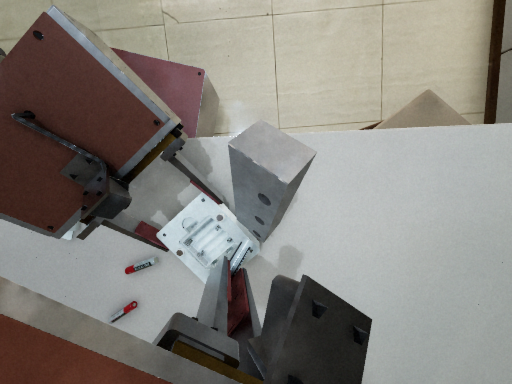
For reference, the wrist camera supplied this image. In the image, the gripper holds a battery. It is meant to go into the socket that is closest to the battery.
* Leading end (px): [249, 239]
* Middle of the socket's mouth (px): [259, 220]
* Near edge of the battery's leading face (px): [249, 239]
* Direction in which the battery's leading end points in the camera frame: [0.52, -0.80, 0.31]
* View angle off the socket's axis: 71°
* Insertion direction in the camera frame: [0.64, -0.64, 0.42]
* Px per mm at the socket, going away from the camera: 0.4
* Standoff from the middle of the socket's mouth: 17.1 mm
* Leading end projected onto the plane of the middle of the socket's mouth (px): [261, 224]

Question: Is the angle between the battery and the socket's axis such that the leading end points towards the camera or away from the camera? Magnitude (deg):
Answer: 9° towards

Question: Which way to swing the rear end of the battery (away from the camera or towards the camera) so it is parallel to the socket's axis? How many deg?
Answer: 9° towards

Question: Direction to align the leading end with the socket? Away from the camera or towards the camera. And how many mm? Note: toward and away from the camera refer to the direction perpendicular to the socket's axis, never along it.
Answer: Hard to tell from this view: probably between 11.0 mm towards and 1.0 mm away. I'd look again from closer, or from another side.

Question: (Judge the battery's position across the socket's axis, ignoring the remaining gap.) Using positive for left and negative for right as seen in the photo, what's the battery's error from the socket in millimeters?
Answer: -3.8 mm

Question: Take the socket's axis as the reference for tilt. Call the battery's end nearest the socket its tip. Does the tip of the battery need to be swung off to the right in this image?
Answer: Yes.

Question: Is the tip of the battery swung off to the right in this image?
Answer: No.
